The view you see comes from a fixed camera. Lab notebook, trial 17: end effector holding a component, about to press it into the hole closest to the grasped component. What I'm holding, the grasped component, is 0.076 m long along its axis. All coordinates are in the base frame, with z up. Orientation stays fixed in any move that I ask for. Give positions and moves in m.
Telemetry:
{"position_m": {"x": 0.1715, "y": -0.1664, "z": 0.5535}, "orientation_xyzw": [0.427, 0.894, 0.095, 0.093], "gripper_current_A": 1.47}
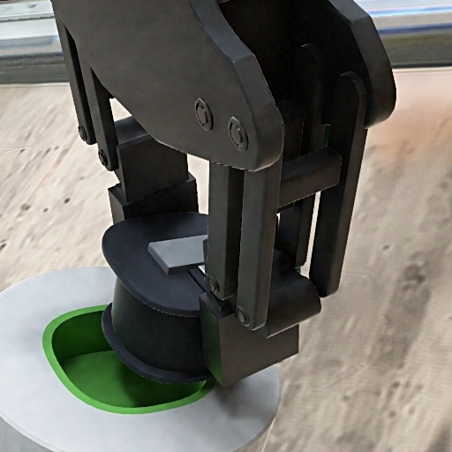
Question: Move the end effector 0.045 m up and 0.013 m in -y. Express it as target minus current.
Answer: {"x": 0.0000, "y": -0.0130, "z": 0.0450}
